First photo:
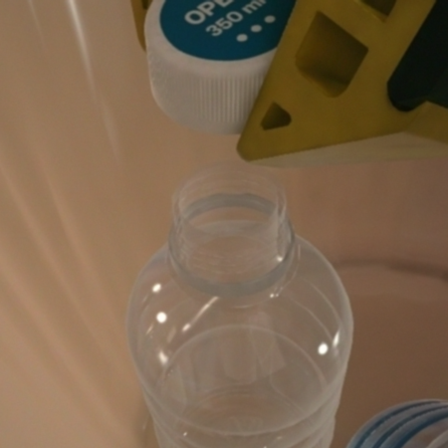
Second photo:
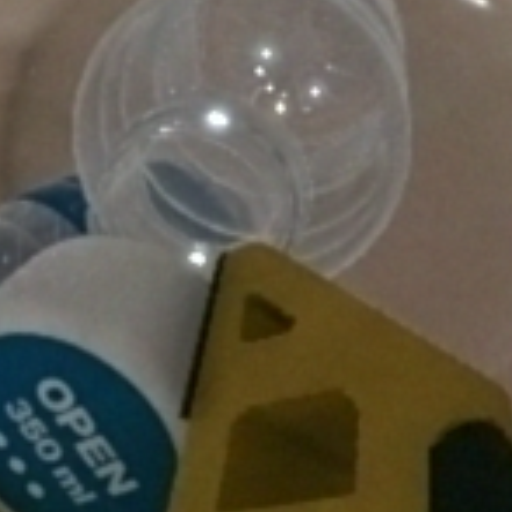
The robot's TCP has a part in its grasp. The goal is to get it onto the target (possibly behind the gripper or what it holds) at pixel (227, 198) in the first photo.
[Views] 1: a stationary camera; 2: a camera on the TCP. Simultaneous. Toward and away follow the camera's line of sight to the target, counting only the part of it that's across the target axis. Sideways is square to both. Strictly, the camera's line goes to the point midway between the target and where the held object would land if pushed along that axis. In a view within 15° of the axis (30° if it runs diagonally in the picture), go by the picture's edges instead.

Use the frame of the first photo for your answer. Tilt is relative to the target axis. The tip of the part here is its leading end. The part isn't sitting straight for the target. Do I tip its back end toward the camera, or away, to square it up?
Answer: Away

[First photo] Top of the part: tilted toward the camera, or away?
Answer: Toward

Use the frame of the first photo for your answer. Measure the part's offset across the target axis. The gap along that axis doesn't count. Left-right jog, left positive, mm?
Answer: 1.8 mm

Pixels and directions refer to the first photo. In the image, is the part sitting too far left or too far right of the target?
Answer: Right

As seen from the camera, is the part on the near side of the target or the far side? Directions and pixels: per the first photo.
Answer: far

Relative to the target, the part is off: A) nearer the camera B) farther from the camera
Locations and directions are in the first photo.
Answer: B

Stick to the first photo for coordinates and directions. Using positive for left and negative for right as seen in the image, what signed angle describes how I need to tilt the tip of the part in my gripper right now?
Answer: -2°
